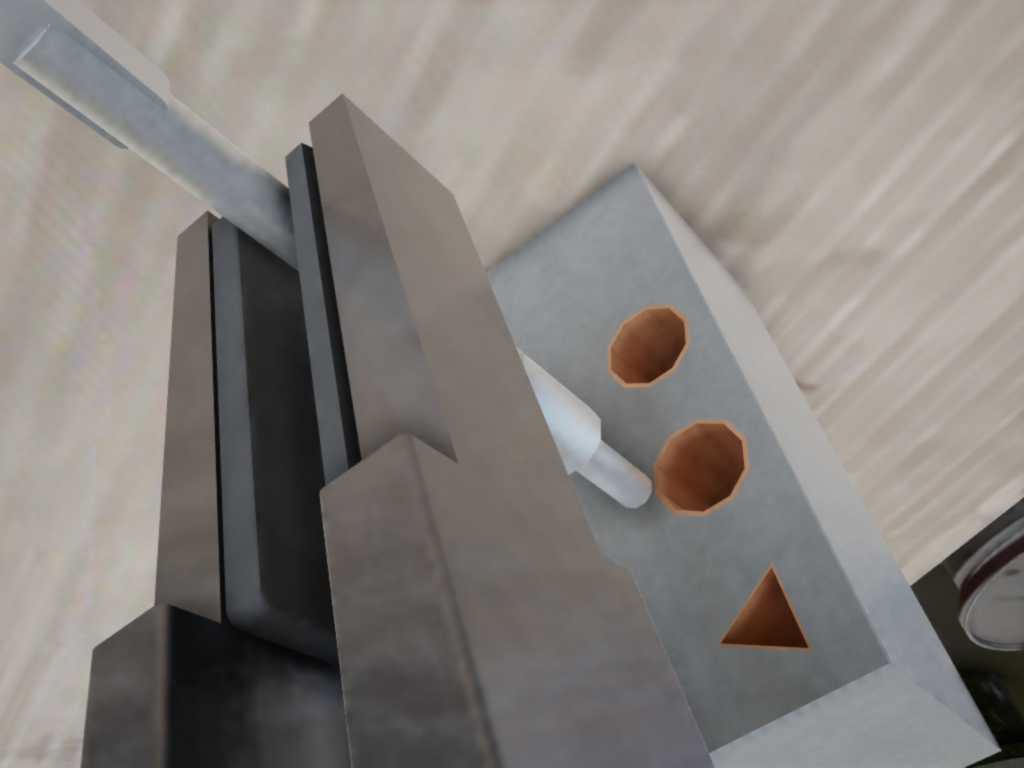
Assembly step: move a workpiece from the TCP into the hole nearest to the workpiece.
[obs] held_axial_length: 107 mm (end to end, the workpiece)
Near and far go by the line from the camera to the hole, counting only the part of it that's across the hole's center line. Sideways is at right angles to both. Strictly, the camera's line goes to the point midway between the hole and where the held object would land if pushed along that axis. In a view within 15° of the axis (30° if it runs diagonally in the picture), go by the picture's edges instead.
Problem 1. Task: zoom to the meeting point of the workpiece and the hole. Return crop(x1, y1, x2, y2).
crop(510, 340, 840, 670)
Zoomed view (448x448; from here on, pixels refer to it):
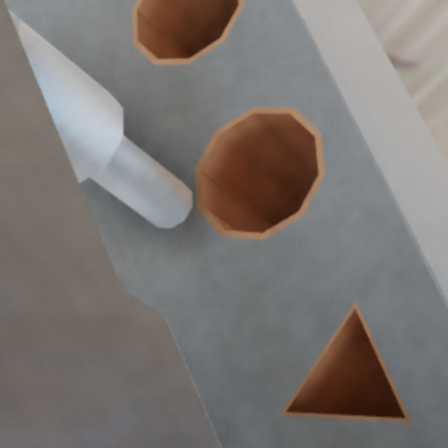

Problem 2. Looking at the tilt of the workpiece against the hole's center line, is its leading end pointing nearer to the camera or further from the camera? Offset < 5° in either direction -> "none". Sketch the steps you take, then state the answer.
If it were straight, the workpiece would be seen about 39° from end-on
It's seen about 40° from end-on
Its back end leans 40 - 39 = 1° further from the camera, so its leading end points nearer to the camera
Answer: none

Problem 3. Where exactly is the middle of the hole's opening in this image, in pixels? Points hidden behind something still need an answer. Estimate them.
(257, 171)

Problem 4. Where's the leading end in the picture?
(170, 205)

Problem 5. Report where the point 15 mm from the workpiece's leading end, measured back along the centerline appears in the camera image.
(81, 136)

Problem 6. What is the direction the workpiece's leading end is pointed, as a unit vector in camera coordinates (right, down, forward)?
[0.59, 0.46, 0.66]

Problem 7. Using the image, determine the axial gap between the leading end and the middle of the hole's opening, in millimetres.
6.8 mm

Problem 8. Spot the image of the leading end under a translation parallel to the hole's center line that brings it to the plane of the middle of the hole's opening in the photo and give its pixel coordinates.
(206, 232)

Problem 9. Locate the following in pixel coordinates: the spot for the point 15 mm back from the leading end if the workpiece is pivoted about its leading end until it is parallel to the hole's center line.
(81, 138)
